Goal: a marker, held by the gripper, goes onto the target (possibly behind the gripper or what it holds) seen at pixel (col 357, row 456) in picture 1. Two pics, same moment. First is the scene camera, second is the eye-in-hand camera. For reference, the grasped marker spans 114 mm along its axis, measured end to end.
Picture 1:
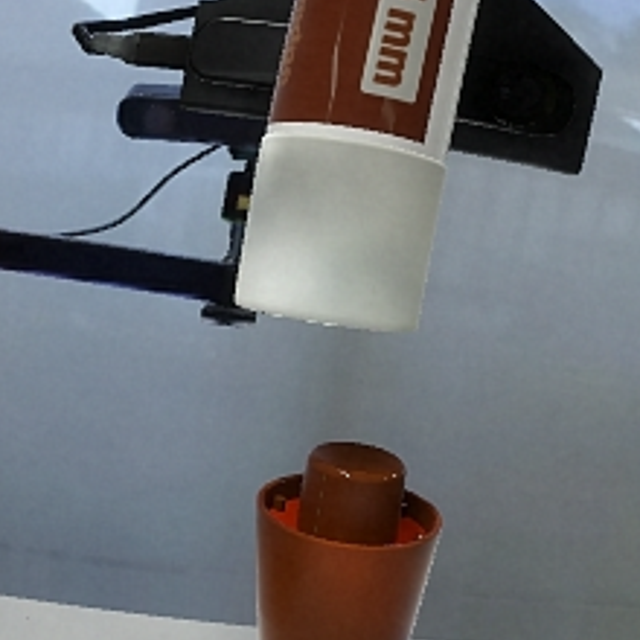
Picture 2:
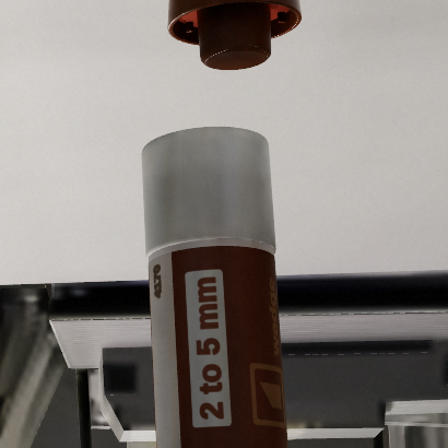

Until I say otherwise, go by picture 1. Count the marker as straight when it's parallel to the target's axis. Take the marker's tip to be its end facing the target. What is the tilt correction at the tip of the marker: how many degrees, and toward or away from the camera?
5.2° away from the camera

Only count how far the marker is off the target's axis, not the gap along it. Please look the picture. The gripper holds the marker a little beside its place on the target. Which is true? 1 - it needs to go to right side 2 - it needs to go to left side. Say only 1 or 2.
1

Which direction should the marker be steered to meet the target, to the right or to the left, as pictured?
It should be steered to the right.

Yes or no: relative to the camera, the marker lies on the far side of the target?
Yes
